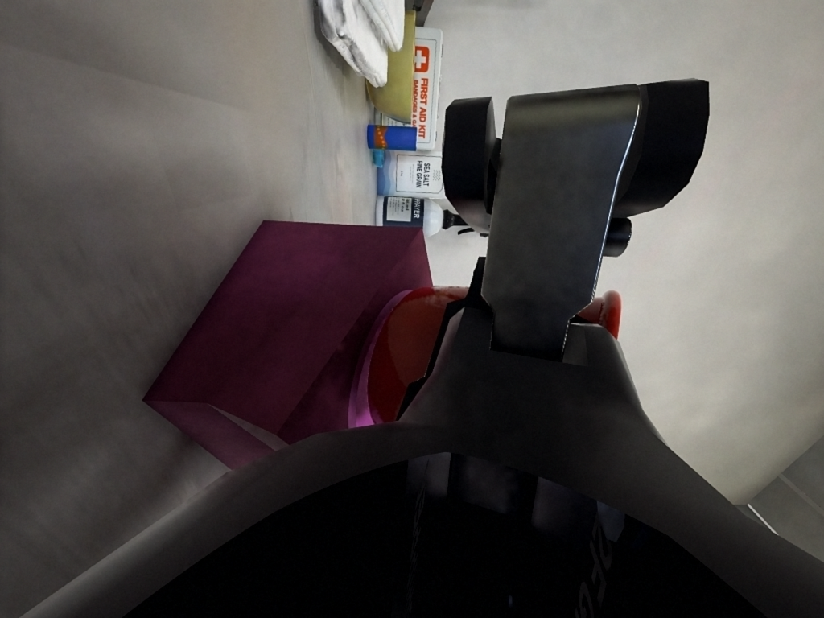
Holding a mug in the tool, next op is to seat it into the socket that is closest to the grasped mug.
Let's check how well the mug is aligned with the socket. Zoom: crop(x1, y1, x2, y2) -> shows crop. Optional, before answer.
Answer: crop(220, 220, 550, 550)
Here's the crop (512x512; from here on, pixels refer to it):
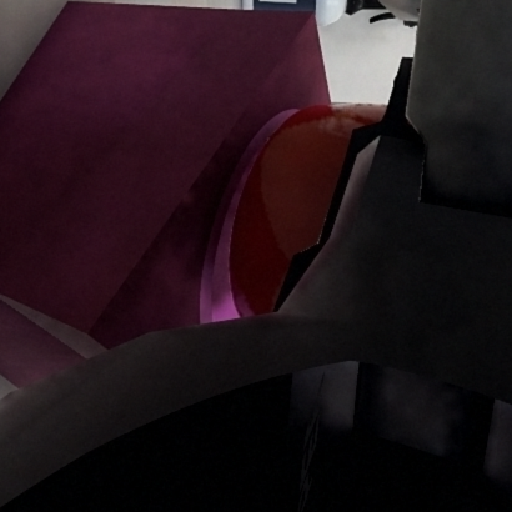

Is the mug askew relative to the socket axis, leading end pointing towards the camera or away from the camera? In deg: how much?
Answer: 8° away

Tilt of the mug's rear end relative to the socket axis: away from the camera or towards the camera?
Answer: towards
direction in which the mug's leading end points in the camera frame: [-0.84, -0.14, 0.52]
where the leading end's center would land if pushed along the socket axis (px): (277, 212)
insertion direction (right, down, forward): [-0.90, -0.14, 0.40]

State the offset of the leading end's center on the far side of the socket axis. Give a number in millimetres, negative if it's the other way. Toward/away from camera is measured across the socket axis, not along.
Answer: -7.5

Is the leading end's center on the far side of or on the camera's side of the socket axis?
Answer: camera's side

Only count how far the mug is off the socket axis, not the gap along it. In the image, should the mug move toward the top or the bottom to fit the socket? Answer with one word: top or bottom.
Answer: bottom
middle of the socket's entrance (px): (280, 237)
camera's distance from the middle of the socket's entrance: 16.2 cm
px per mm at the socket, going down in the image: 2.8
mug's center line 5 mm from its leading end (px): (313, 221)

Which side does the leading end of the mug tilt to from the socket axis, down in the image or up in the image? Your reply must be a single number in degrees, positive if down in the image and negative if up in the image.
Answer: -2

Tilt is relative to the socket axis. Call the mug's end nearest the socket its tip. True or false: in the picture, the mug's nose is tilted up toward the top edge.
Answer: True
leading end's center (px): (301, 218)
